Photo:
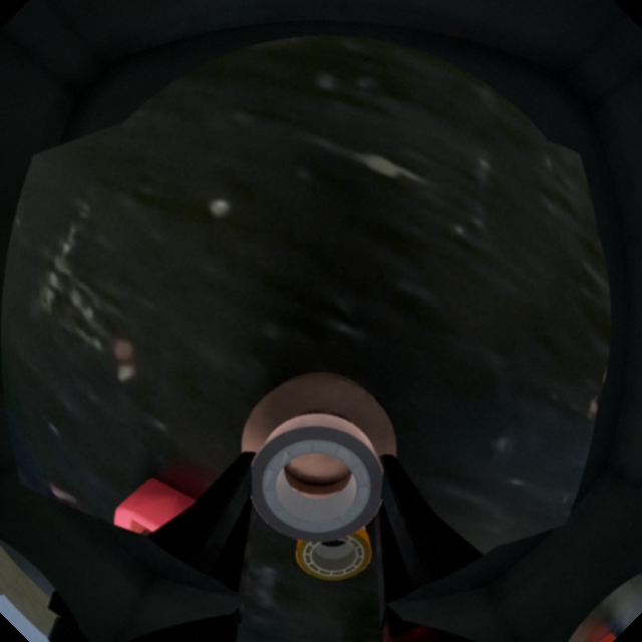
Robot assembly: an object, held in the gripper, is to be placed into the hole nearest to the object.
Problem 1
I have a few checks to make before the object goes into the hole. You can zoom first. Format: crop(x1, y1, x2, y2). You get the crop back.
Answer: crop(200, 360, 430, 590)
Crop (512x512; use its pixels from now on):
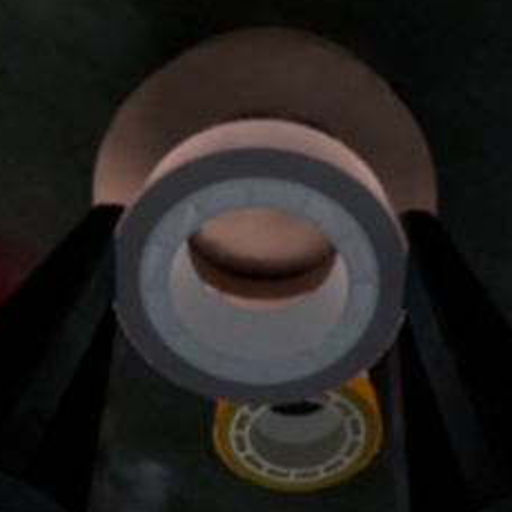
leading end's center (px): x=262, y=244
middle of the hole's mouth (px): x=263, y=210
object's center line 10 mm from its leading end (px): x=260, y=268
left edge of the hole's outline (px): x=159, y=198
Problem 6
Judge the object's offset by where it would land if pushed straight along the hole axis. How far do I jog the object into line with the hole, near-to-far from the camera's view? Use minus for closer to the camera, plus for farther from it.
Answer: +6 mm
